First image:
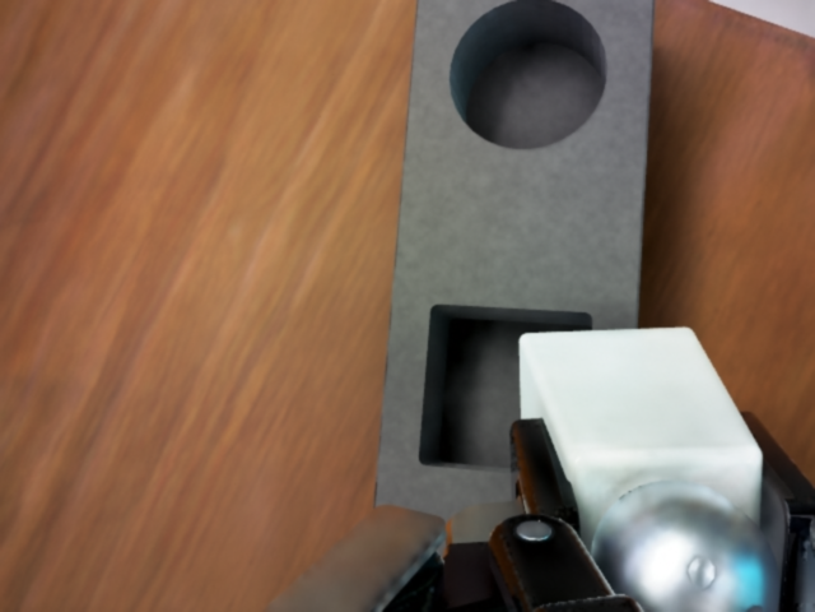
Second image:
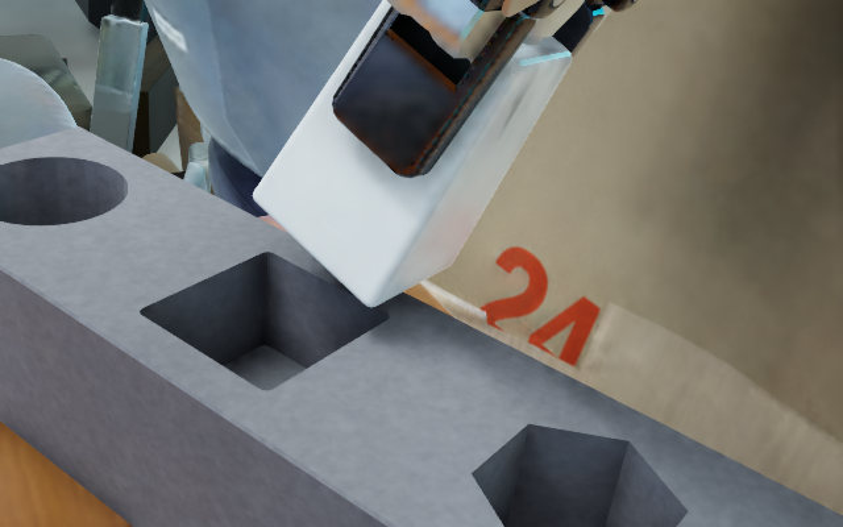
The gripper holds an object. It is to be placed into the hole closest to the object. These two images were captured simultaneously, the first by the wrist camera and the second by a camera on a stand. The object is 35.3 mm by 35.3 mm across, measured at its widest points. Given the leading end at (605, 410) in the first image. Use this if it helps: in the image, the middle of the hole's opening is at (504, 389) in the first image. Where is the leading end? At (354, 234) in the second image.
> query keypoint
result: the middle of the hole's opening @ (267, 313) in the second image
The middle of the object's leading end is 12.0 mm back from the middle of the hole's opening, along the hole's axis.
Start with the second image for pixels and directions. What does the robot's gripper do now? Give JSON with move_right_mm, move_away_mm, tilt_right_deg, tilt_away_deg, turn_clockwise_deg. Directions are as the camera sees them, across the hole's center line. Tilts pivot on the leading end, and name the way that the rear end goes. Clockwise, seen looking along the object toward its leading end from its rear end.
{"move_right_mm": -17.3, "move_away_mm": -14.9, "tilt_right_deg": -23, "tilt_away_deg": 6, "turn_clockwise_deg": 5}
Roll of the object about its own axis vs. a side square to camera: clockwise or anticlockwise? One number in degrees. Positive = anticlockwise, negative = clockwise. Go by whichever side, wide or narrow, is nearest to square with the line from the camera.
-20
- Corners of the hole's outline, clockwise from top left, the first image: (430, 303), (593, 312), (583, 480), (418, 464)
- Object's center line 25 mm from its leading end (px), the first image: (626, 457)
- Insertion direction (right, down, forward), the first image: [0.21, 0.13, 0.97]
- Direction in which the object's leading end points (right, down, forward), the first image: [0.05, -0.24, 0.97]
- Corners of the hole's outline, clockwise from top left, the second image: (135, 311), (267, 250), (393, 316), (266, 393)
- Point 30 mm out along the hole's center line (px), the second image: (271, 183)
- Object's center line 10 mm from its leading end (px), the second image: (376, 199)
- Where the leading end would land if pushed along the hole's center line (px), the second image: (350, 281)
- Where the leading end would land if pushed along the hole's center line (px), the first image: (605, 411)
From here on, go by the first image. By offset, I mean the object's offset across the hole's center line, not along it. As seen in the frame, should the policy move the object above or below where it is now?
Above
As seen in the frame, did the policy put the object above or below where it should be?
Below
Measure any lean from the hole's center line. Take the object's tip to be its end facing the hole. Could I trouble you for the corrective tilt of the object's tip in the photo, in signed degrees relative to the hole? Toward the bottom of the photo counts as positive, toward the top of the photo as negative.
+22°
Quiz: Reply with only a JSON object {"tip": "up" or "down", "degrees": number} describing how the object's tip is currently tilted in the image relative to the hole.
{"tip": "up", "degrees": 22}
